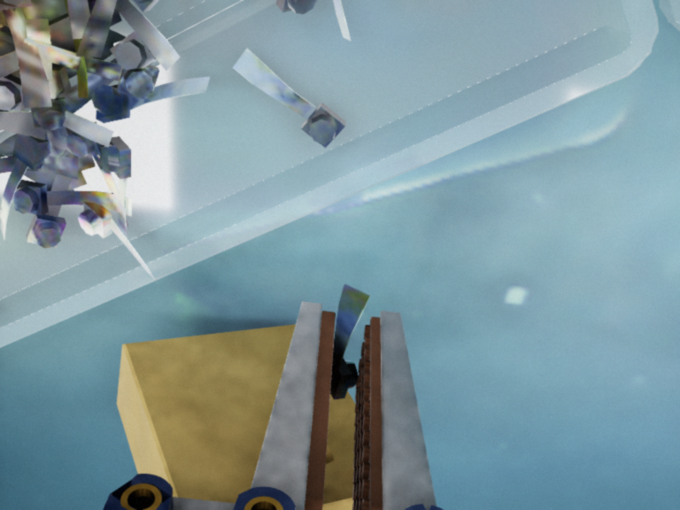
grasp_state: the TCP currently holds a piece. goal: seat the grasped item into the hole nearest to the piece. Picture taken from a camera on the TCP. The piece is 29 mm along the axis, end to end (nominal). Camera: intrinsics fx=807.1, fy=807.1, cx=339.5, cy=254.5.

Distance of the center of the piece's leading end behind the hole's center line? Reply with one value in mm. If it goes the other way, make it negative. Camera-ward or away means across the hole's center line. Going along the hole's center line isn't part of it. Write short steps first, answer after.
Leading end at [337, 387], hole at [303, 447]
Gap along the axis ≈ 16.5 mm
Pushed straight in, it lands at [322, 437]
Its miss has a component of 14.9 px away from the viewer
Scale that way ≈ 3.07 px/mm
Offset = 14.9 / 3.07 = 4.9 mm
Final answer: 4.9
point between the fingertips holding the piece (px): [345, 354]
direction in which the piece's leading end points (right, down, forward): [-0.21, 0.80, 0.56]
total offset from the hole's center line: 6.1 mm
